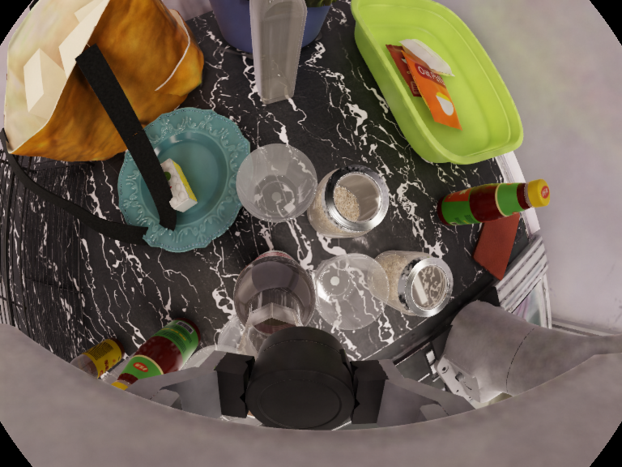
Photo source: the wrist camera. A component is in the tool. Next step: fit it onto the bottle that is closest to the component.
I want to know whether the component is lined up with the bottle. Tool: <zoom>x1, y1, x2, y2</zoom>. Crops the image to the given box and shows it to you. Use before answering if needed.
<zoom>170, 247, 390, 467</zoom>
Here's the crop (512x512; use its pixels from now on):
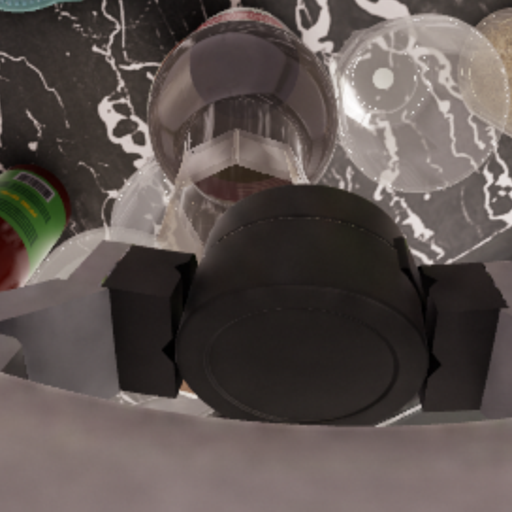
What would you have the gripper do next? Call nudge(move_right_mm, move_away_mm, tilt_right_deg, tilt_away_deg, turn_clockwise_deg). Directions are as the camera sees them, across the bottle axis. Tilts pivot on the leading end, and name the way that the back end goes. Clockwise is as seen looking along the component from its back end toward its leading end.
nudge(-10.1, -3.5, 9, -12, 0)
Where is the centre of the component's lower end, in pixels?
(307, 266)
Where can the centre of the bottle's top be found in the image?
(242, 236)
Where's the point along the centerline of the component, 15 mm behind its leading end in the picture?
(303, 331)
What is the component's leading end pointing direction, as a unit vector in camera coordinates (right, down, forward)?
[0.01, -0.19, 0.98]
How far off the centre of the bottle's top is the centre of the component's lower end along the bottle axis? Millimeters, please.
7.1 mm
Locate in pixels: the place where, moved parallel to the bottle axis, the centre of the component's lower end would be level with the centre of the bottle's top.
(302, 248)
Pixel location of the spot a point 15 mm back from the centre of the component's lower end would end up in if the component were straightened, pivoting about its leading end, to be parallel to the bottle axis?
(318, 313)
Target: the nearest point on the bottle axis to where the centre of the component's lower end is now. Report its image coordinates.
(242, 254)
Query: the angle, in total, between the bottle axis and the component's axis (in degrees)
15
